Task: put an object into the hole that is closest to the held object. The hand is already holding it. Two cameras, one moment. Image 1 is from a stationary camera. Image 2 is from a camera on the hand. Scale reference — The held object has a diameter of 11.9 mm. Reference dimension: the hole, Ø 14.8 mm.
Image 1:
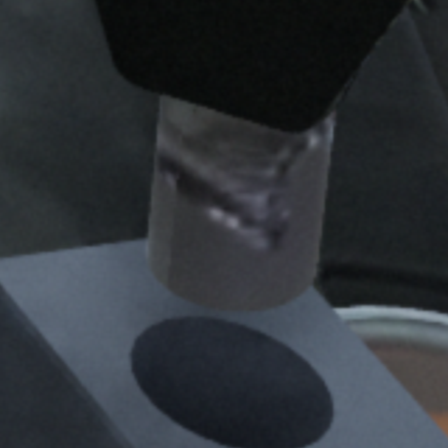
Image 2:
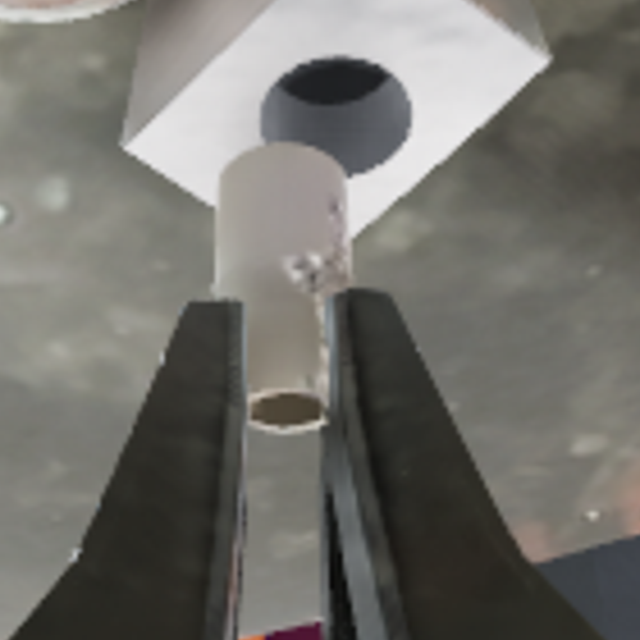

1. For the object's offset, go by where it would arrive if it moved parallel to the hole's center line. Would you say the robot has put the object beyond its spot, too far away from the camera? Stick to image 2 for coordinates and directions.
Yes

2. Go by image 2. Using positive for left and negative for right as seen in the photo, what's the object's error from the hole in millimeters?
+5 mm

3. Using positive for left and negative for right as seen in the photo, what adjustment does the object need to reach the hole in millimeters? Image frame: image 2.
-5 mm

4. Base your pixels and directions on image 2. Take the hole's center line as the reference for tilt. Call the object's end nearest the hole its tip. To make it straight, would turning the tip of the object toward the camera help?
No

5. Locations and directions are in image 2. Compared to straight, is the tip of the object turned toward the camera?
Yes
